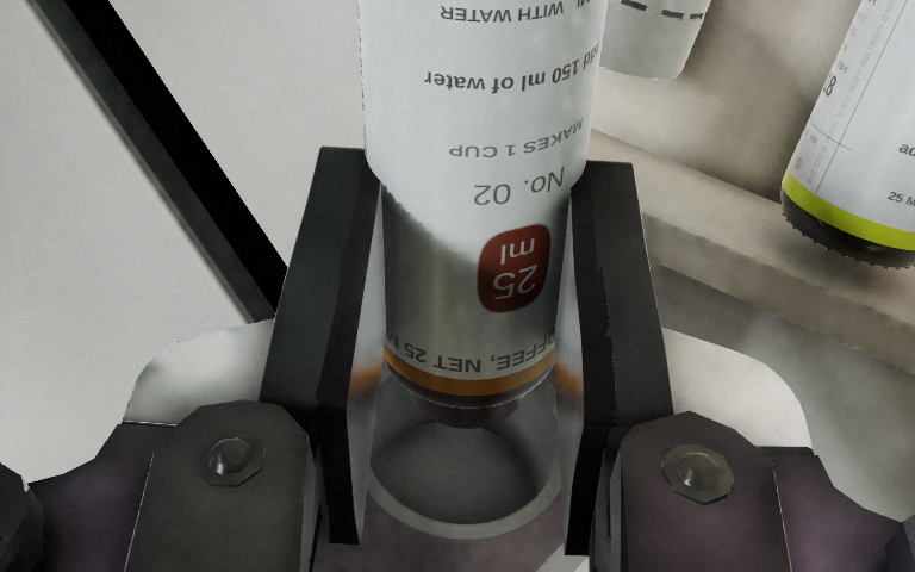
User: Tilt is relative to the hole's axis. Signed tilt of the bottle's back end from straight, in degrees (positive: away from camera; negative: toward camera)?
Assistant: +9°

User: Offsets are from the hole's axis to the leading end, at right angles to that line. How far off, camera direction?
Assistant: 1.6 mm too far from the camera.

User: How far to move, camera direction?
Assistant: 1.6 mm toward the camera.

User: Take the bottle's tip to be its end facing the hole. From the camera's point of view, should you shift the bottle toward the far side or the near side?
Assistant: The near side

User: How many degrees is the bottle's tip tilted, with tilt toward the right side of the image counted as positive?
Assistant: 5°
